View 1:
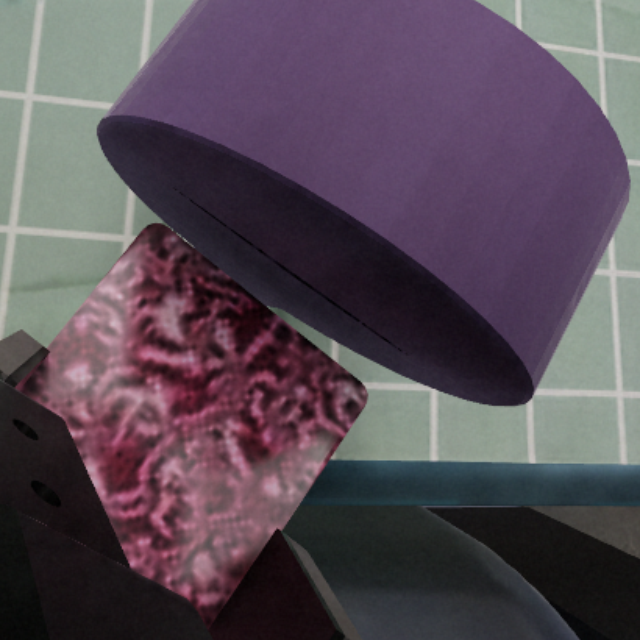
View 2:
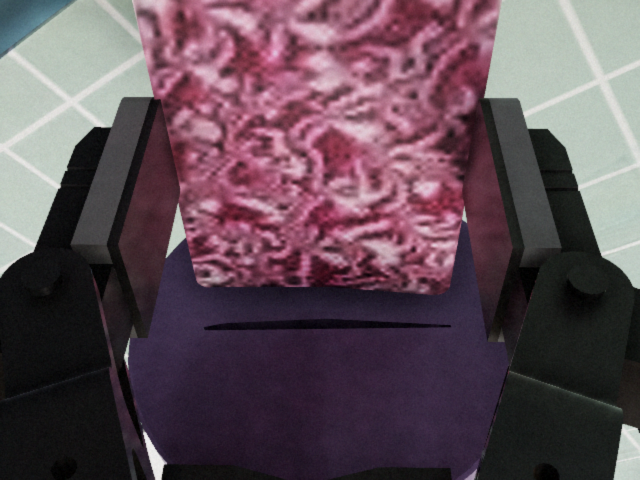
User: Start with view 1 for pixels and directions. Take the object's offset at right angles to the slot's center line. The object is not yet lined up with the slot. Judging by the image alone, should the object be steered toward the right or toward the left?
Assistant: Toward the right
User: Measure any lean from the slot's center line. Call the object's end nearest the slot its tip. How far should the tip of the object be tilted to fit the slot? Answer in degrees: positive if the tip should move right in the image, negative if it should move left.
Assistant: -4.1°
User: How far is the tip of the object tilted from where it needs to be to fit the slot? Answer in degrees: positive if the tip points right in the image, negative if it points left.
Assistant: +4.1°
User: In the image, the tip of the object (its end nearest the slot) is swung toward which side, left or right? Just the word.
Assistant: right
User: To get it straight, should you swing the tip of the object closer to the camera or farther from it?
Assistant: farther
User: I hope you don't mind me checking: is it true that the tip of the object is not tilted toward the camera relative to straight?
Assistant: No
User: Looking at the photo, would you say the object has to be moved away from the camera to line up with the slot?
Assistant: No
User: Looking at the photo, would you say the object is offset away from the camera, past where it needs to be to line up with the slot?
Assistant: Yes
